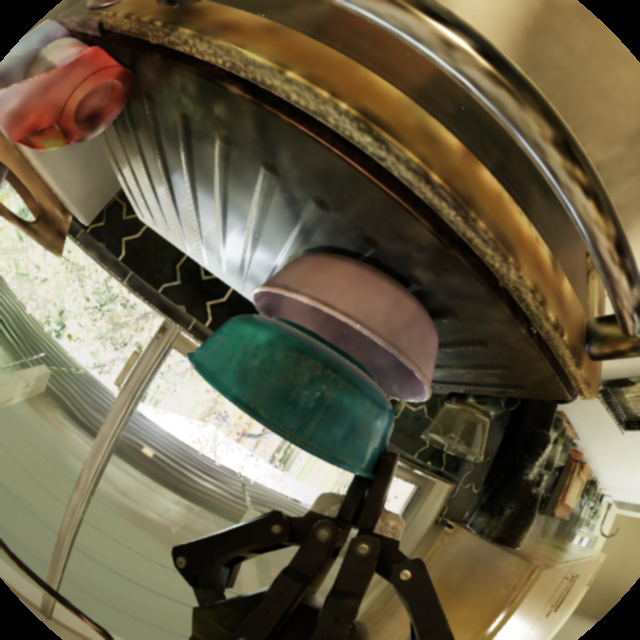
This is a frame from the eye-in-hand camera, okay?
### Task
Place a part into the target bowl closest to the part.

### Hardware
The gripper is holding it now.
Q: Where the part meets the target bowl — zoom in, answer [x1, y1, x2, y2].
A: [150, 170, 500, 520]
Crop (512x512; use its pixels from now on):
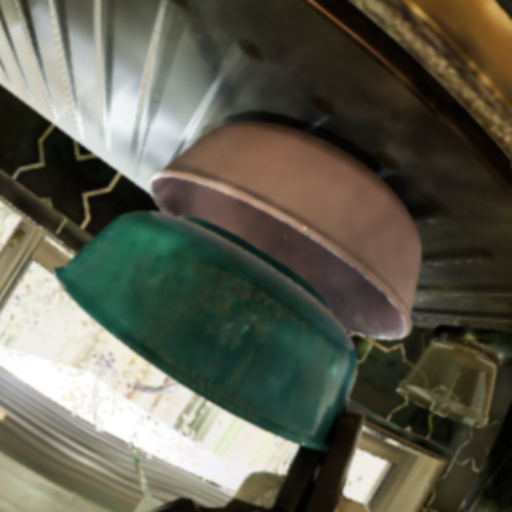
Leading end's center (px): (253, 268)
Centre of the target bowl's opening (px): (271, 266)
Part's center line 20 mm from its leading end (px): (224, 313)
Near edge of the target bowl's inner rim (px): (298, 228)
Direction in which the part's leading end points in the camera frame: [0.53, -0.81, 0.27]
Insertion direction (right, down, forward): [0.51, -0.81, 0.28]
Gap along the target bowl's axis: 5.6 mm
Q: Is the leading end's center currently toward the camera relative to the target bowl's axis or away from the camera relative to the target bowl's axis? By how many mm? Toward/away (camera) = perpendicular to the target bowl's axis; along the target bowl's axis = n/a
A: Can't tell exactly from this view: probably between 12.0 mm toward and 0.0 mm. A closer look or another angle would help.
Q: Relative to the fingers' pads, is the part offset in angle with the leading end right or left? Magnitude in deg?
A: 14 degrees right
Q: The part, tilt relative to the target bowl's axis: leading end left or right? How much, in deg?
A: 1 degree right
